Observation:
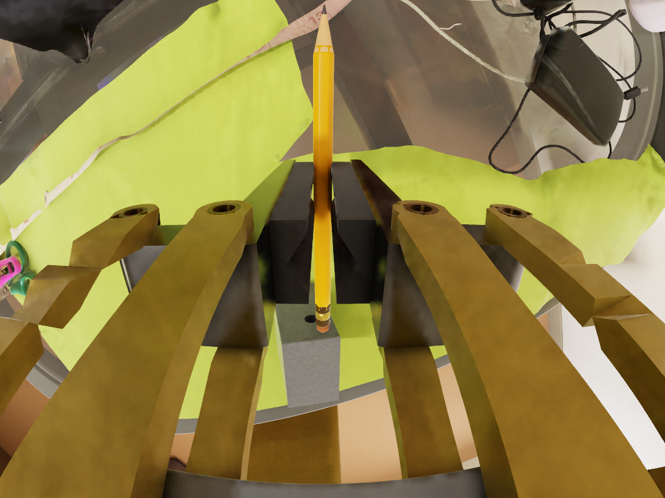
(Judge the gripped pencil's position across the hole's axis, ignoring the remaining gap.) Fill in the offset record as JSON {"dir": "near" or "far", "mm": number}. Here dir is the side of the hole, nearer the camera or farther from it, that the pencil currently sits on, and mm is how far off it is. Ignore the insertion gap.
{"dir": "near", "mm": 21.7}
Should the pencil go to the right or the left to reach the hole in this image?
The left
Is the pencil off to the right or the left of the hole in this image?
The right
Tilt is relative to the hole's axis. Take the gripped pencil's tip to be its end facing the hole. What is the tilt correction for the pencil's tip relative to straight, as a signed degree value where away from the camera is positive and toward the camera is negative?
-9°
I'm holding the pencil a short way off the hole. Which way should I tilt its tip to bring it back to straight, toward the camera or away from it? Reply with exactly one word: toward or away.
toward
